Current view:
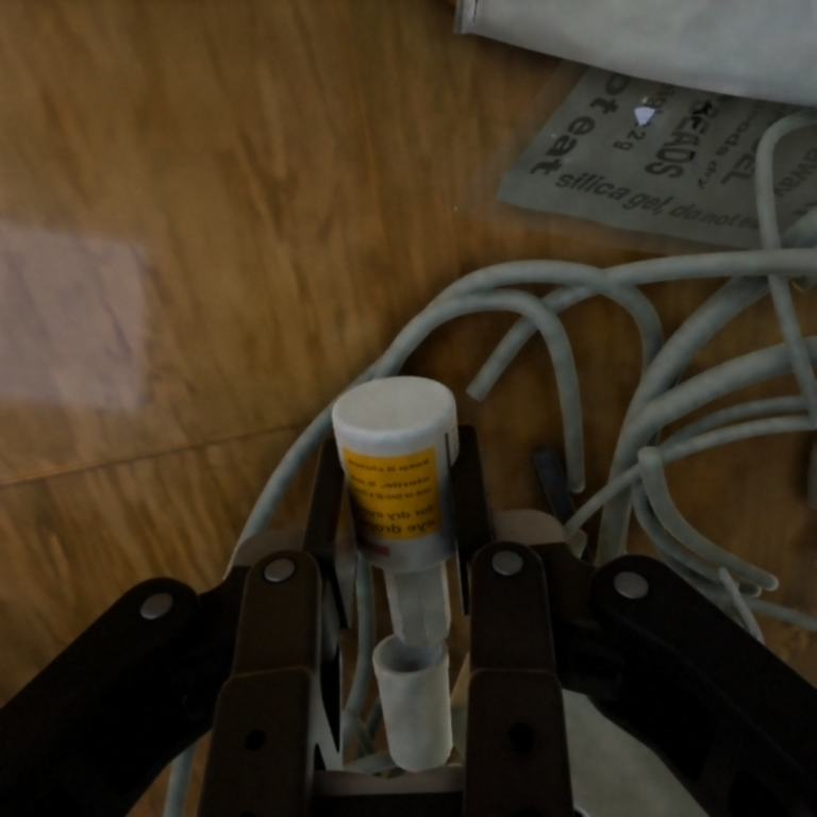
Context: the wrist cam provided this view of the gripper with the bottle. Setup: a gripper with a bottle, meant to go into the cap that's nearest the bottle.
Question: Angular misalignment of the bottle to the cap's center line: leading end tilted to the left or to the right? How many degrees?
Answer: right, 1 deg
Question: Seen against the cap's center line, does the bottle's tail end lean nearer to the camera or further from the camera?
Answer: nearer
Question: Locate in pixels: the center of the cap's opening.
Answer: [410, 651]
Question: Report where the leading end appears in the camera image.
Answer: [422, 624]
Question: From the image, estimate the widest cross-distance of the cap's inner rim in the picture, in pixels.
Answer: 63 px
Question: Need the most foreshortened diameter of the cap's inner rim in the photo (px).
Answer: 39 px
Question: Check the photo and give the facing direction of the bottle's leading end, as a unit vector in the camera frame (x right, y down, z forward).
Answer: [0.10, 0.87, 0.47]
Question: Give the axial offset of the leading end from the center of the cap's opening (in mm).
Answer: 7.4 mm
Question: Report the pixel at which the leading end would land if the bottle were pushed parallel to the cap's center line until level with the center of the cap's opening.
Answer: [425, 650]
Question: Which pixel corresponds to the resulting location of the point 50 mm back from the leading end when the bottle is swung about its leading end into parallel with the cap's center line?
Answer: [402, 437]
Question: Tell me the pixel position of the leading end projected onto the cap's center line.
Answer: [407, 626]
